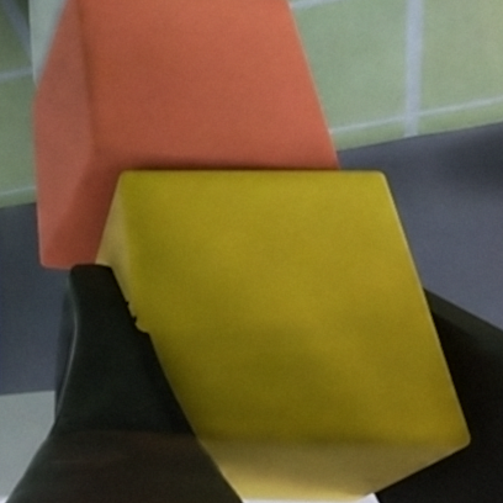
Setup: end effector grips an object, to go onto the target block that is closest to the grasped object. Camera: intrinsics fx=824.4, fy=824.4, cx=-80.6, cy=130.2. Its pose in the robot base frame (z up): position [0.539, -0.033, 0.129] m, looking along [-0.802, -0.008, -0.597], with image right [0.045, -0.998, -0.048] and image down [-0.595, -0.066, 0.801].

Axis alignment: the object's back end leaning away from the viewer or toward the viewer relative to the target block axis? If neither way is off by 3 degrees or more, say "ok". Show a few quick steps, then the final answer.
If it were straight, the object would be seen about 61° from end-on
It's seen about 63° from end-on
Its back end leans 63 - 61 = 2° away from the viewer, so its leading end points toward the viewer
Final answer: ok

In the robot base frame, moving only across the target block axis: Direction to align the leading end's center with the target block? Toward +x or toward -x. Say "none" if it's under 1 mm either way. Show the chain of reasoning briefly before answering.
Move to the right ≈ -6.1 mm, along [0.38, -0.92, 0.00]
Move away from the viewer ≈ 0.4 mm, along [-0.92, -0.38, 0.00]
x: -6.1 × 0.38 + 0.4 × -0.92 = -2.7 mm
Final answer: -x

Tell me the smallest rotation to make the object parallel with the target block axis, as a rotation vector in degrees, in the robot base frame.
[-1, 2, 0]

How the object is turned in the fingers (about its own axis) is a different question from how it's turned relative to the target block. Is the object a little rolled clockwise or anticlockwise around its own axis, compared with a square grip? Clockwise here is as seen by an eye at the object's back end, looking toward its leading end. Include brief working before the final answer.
Across its leading end, its midline runs from (103, 226) to (338, 227)
Square in the fingers, that would run from (104, 222) to (334, 231)
So it's rolled about 4° anticlockwise
Final answer: Anticlockwise

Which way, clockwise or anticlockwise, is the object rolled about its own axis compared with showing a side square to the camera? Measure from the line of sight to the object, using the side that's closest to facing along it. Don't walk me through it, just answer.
Clockwise

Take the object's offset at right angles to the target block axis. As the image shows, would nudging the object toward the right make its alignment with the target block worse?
Yes

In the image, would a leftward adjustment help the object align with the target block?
Yes

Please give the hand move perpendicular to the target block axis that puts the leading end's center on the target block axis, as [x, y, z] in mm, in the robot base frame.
[-2.7, 5.5, 0.0]

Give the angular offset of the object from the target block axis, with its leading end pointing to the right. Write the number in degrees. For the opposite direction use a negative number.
0

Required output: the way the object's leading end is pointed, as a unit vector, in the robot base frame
[0.04, 0.02, -1.00]

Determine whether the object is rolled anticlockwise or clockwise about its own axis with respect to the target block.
Anticlockwise

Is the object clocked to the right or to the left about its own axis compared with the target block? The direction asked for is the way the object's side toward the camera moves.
Left

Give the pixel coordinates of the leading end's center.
(219, 227)

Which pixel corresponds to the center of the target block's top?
(176, 227)

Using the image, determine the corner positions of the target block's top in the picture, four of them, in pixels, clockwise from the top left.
(94, 149), (347, 173), (241, 287), (39, 269)

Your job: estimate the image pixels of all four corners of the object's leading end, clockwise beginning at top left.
(119, 167), (385, 167), (301, 275), (90, 273)

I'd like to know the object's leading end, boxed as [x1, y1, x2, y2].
[90, 167, 385, 275]

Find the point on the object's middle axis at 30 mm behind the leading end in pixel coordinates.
(259, 434)

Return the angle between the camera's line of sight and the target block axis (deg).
61 degrees

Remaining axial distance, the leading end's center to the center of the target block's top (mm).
1.2 mm

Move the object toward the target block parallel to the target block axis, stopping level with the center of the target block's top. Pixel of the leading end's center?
(218, 220)
